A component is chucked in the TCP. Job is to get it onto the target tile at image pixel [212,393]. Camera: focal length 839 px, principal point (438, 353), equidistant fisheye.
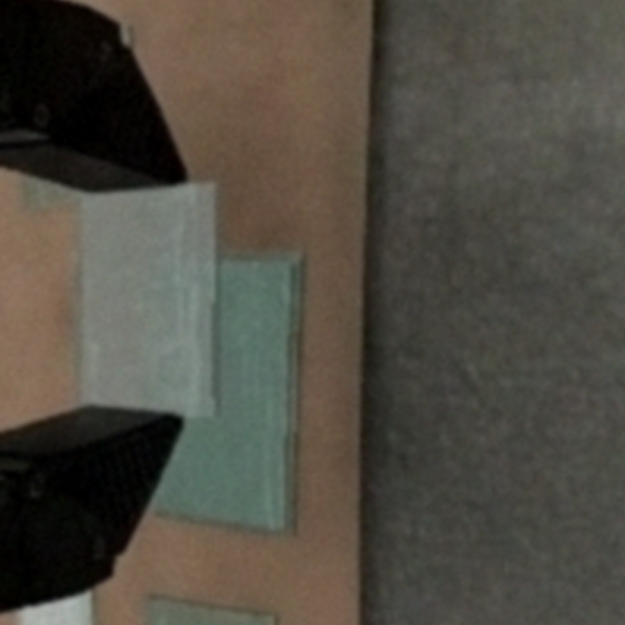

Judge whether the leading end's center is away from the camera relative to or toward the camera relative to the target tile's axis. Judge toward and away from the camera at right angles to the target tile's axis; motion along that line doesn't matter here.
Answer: Away
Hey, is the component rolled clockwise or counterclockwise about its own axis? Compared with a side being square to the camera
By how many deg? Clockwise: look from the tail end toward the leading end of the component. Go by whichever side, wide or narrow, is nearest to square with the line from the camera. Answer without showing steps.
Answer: 1° clockwise
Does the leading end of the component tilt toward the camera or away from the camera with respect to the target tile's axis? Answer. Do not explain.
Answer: Toward
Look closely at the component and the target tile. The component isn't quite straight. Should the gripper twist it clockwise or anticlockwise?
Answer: clockwise
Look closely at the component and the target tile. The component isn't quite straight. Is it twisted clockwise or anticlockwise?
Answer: anticlockwise
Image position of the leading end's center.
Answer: (146, 299)
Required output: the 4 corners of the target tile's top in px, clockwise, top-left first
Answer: (147, 258), (292, 262), (284, 533), (144, 509)
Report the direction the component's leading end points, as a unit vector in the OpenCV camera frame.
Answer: [0.31, -0.06, 0.95]
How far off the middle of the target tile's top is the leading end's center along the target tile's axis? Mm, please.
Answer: 24.6 mm
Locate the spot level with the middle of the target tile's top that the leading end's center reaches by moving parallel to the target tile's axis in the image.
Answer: (196, 299)
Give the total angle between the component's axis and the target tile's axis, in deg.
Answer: 4
